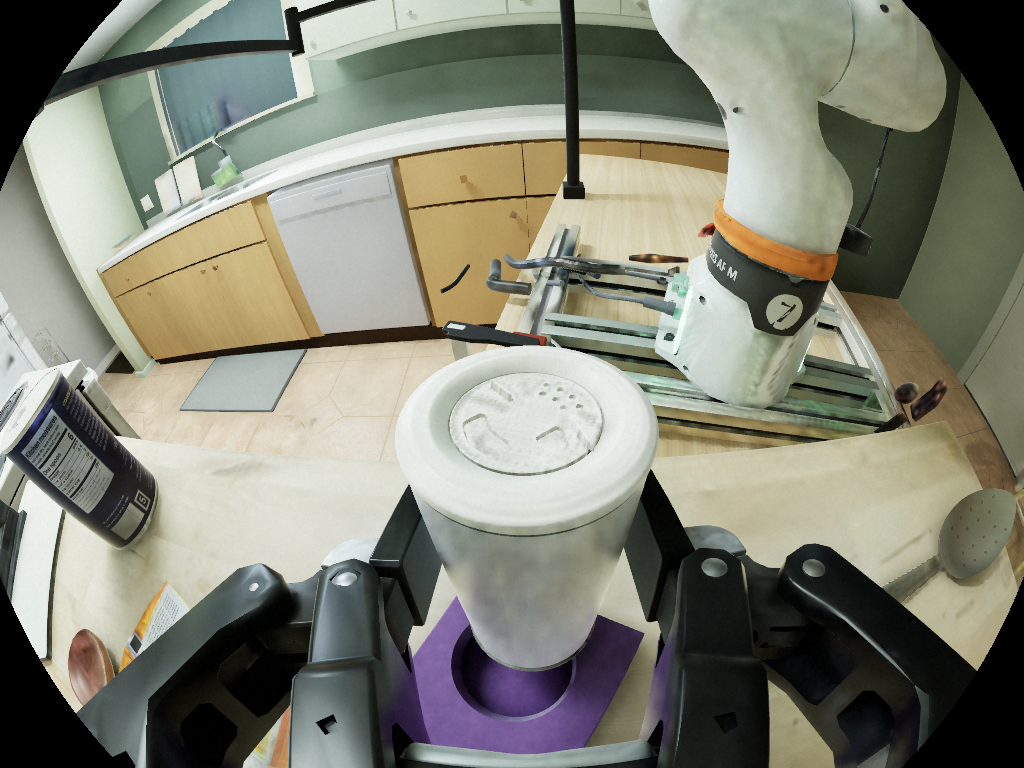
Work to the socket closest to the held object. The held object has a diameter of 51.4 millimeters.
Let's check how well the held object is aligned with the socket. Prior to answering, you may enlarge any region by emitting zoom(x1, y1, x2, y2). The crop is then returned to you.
zoom(320, 320, 760, 760)
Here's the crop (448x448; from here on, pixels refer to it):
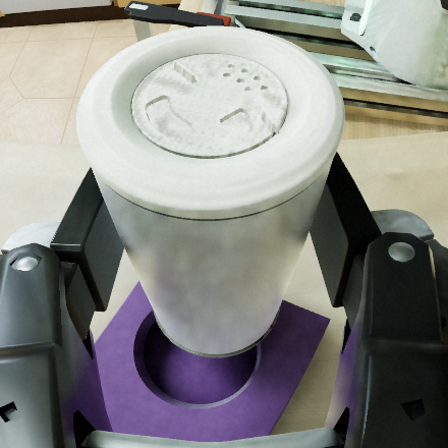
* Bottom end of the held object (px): [216, 298]
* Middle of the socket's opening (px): [196, 350]
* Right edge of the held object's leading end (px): [280, 294]
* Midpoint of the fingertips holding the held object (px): [213, 175]
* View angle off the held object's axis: 19°
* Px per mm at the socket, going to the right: 2.5

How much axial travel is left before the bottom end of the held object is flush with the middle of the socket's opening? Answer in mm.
Hard to tell from nearly end-on: roughly 0 to 12 mm. A side view would settle it.
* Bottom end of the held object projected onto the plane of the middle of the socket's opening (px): [217, 302]

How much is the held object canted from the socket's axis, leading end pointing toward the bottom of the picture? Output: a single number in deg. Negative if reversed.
10

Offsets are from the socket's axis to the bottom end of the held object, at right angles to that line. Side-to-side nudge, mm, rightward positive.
-8.7 mm

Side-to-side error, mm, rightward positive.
8.7 mm

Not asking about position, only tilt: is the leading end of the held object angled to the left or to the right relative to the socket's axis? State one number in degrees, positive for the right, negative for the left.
-1

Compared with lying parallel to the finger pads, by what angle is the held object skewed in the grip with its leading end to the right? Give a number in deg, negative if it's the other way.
-1

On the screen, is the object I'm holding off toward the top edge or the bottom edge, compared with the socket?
top

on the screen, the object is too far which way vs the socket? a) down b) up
b
